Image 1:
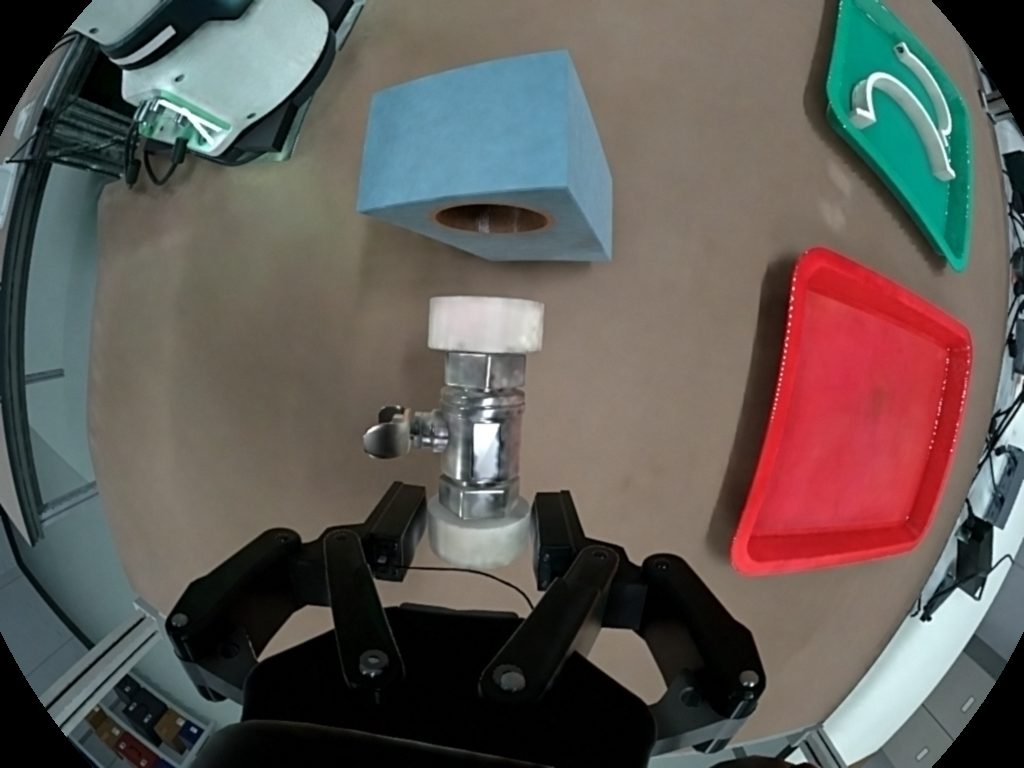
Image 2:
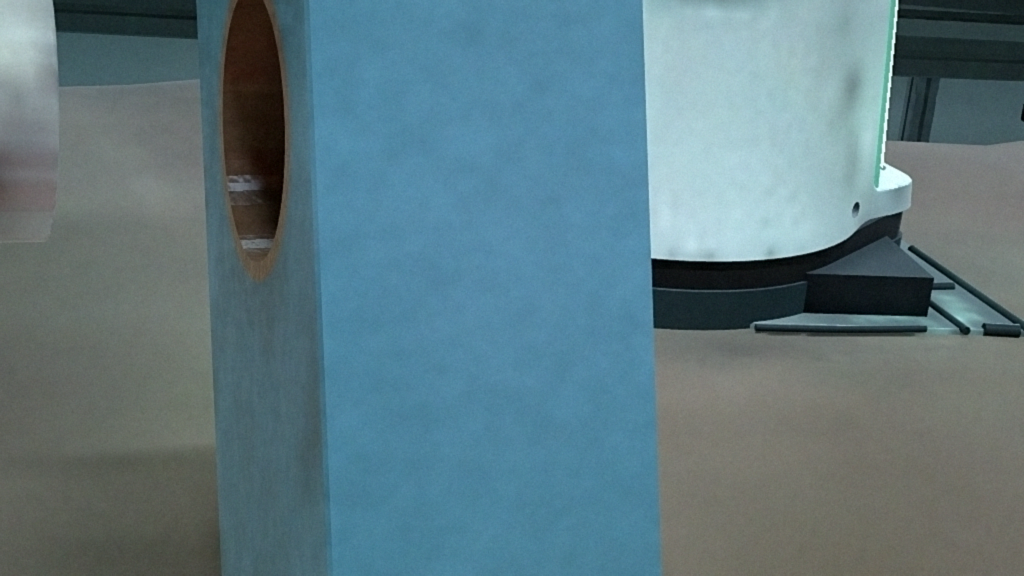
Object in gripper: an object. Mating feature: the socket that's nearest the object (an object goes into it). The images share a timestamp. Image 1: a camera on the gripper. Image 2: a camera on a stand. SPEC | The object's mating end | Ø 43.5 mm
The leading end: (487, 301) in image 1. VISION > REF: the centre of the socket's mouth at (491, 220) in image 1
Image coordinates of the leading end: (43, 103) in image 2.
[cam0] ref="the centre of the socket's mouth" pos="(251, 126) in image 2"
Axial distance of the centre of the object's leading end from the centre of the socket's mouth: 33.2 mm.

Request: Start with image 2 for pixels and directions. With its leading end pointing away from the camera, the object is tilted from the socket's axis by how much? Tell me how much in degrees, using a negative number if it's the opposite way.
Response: 0
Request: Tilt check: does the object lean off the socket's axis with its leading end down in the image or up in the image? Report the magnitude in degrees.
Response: 1 degree down
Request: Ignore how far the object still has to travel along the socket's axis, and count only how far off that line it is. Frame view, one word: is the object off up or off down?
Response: up
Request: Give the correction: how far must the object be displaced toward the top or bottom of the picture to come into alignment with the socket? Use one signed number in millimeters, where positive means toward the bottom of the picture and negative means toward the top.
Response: +4 mm
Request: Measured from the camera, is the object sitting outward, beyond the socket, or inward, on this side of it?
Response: Inward
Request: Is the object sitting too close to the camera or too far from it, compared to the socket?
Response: Too close
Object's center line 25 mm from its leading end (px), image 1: (484, 365)
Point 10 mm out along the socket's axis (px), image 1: (490, 244)
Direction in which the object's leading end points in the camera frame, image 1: [0.05, -0.99, -0.14]
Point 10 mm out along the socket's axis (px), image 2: (191, 127)
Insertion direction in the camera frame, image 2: [0.93, -0.05, 0.37]
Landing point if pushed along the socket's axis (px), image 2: (252, 101)
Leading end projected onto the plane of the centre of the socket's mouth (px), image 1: (491, 217)
